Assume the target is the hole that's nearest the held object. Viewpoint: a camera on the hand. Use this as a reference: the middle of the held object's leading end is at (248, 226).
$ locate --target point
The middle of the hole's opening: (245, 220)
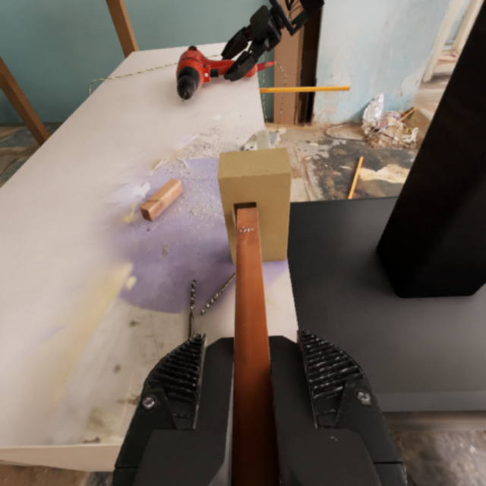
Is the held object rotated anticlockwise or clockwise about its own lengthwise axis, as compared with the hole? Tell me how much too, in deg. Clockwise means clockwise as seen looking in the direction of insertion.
Anticlockwise, 1°
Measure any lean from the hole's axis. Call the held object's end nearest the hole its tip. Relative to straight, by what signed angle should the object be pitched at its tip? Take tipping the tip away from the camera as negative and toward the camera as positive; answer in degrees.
+8°
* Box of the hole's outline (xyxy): [230, 201, 258, 237]
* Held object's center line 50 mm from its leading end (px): (250, 262)
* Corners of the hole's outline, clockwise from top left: (230, 203), (256, 201), (258, 235), (235, 237)
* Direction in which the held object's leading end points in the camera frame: [0.00, -0.64, 0.77]
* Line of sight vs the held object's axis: 36°
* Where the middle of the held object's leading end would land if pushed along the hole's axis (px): (248, 222)
